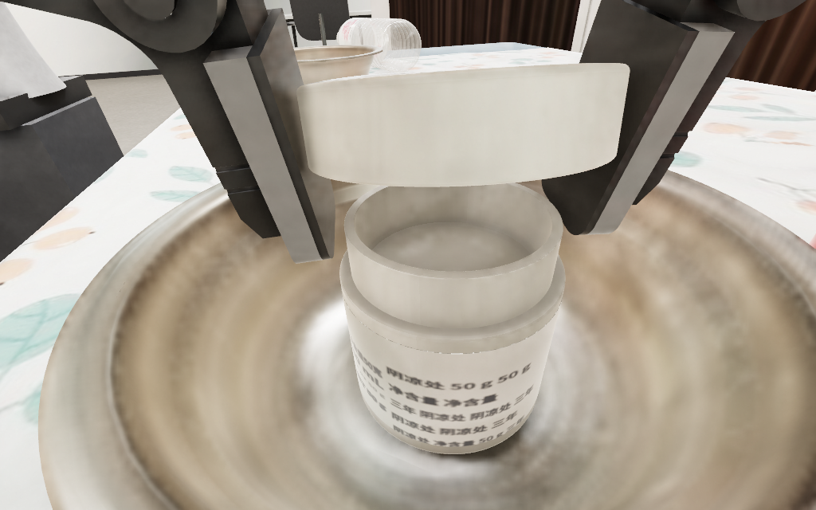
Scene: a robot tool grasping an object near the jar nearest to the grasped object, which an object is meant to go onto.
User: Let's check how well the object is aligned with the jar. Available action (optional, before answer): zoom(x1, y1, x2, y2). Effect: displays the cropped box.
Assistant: zoom(330, 0, 780, 450)
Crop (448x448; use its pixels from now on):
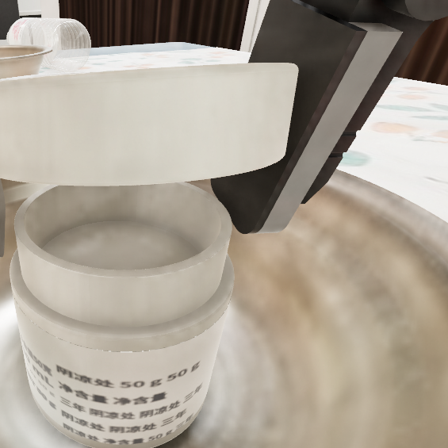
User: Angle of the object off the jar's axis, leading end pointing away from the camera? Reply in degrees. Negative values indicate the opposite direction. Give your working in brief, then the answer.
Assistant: Leading end at [124, 152]
10 mm back along its center line: [123, 91]
If it were straight, that would be at [125, 93]
The difference has a component of 2.4 px away from the camera
At about 1.27 px/mm, that's 2.4 / 1.27 = 1.9 mm
Its upper end leans asin(1.9 / 10) = 11° that way, so its leading end points toward the camera
So: -11
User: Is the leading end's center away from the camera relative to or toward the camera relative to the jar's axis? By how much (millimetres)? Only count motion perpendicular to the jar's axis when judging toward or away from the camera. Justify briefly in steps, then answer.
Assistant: Leading end at [124, 152], jar at [119, 212]
Gap along the axis ≈ 12.9 mm
Pushed straight on, it lands at [122, 216]
Its miss has a component of 4.2 px toward the camera
Scale that way ≈ 2.38 px/mm
Offset = 4.2 / 2.38 = 1.8 mm
So: toward, 1.8 mm
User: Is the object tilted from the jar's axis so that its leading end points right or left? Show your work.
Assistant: Leading end at [124, 152]
10 mm back along its center line: [123, 91]
If it were straight, that would be at [125, 93]
The difference has a component of 2.3 px left
At about 6.06 px/mm, that's 2.3 / 6.06 = 0.4 mm
Its upper end leans asin(0.4 / 10) = 2° that way, so its leading end points right
So: right
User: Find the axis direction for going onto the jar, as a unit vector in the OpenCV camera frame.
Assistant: [0.04, 0.82, 0.56]
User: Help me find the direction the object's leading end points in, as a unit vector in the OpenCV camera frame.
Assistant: [0.06, 0.92, 0.40]
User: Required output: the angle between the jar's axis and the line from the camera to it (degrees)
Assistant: 62°
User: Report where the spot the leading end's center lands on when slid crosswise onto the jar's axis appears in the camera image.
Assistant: [121, 149]
